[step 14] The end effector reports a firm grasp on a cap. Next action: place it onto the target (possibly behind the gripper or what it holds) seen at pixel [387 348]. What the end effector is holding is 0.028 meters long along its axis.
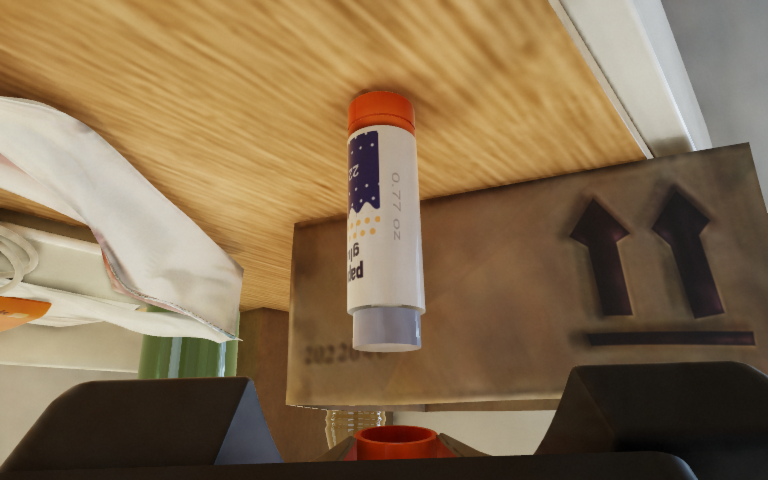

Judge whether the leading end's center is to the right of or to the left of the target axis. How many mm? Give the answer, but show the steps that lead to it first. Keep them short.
Leading end at x=396, y=433, target at x=387, y=348
Gap along the axis ≈ 25.8 mm
Pushed straight on, it lands at x=395, y=352
Its miss has a component of 8.1 px right
Scale that way ≈ 3.04 px/mm
Offset = 8.1 / 3.04 = 2.7 mm
Answer: right, 2.7 mm
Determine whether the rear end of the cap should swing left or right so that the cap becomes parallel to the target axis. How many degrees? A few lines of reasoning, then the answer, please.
Leading end at x=396, y=433
10 mm back along its center line: x=396, y=466
If it were straight, that would be at x=396, y=468
The difference has a component of 0.1 px right
At about 3.17 px/mm, that's 0.1 / 3.17 = 0.0 mm
Its rear end leans asin(0.0 / 10) = 0° that way
Answer: 0°
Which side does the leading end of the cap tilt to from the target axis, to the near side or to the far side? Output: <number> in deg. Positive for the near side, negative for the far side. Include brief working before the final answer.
If it were straight, the cap would be seen about 92° from end-on
It's seen about 102° from end-on
Its rear end leans 102 - 92 = 10° to the far side, so its leading end points to the near side
Answer: 10
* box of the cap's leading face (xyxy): [354, 424, 438, 444]
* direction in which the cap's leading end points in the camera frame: [-0.01, -0.99, 0.17]
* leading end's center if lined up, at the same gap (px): x=387, y=435
